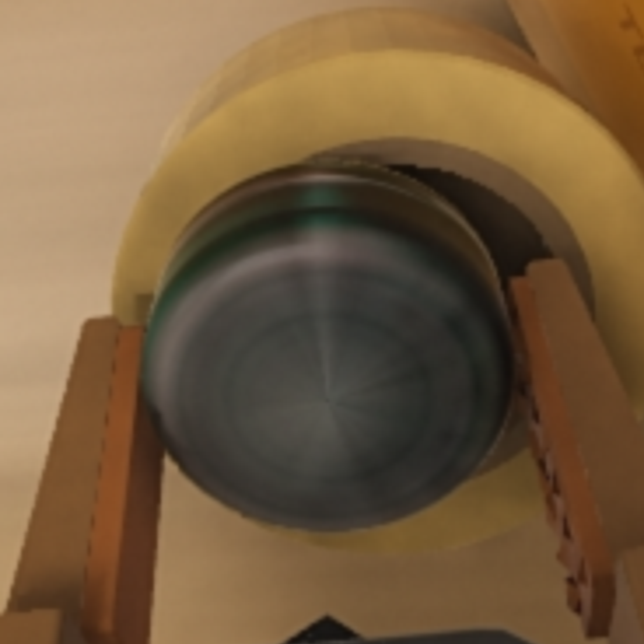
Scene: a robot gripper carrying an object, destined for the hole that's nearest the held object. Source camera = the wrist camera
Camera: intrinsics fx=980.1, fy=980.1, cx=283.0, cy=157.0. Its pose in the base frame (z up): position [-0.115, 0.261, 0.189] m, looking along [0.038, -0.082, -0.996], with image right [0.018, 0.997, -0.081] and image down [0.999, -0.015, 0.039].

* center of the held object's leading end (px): (327, 315)
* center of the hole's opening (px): (392, 328)
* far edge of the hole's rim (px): (407, 473)
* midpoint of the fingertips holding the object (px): (327, 333)
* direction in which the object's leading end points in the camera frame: [0.02, -0.40, 0.92]
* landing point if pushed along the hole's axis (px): (326, 296)
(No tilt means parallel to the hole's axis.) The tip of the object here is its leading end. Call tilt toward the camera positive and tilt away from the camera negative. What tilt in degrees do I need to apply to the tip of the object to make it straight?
-4°
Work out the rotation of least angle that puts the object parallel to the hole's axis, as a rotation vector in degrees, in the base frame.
[-1, -4, 0]
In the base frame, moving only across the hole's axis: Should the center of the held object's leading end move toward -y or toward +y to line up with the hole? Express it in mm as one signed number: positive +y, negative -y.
+8.2
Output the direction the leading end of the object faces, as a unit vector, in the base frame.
[-0.36, -0.04, -0.93]
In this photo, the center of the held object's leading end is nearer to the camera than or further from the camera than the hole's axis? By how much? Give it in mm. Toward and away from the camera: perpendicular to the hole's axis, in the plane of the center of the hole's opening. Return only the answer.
5.5 mm nearer
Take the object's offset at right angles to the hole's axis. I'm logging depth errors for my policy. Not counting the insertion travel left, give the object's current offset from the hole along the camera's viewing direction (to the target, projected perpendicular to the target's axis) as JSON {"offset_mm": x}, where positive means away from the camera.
{"offset_mm": -5.5}
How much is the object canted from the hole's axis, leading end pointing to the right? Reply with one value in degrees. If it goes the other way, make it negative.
+1
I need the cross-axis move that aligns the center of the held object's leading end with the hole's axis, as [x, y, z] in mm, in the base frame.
[4.4, 8.2, -1.8]
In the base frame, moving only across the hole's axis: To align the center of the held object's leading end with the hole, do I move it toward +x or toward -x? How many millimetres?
4.4 mm +x
